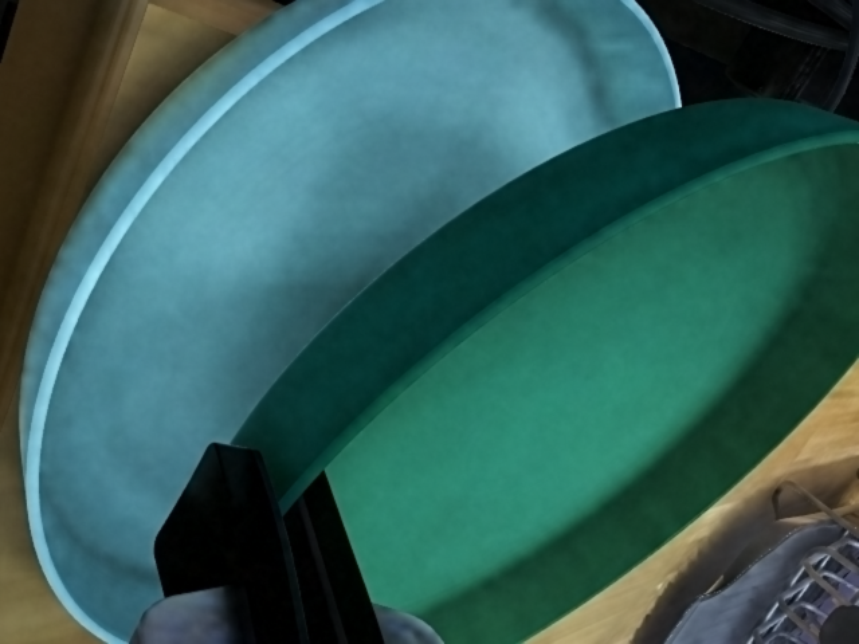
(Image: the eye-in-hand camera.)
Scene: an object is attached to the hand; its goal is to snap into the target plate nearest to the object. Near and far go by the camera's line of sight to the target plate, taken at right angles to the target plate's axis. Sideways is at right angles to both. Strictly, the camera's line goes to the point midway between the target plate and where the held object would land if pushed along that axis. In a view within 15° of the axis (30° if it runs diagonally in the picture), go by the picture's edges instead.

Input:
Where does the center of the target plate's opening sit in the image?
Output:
(428, 363)

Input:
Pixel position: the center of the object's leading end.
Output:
(538, 413)

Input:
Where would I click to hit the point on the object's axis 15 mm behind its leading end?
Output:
(576, 462)

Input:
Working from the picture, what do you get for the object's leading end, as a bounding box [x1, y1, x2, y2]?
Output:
[184, 96, 829, 635]

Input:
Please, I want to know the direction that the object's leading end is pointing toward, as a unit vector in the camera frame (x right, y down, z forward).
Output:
[-0.51, -0.69, 0.52]

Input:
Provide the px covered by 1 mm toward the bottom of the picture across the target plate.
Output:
4.2

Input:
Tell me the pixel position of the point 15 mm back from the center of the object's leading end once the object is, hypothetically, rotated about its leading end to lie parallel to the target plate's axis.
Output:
(586, 452)

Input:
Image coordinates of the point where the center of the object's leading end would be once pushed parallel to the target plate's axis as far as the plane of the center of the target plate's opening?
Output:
(465, 354)

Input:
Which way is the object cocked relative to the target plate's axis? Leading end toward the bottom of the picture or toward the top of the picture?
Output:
Up

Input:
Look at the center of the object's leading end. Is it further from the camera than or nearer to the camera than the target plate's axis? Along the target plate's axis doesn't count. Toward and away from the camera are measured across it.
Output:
Further

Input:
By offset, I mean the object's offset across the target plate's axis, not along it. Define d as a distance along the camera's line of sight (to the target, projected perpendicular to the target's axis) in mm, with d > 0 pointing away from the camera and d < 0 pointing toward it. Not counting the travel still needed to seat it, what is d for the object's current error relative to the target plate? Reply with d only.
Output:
10.8
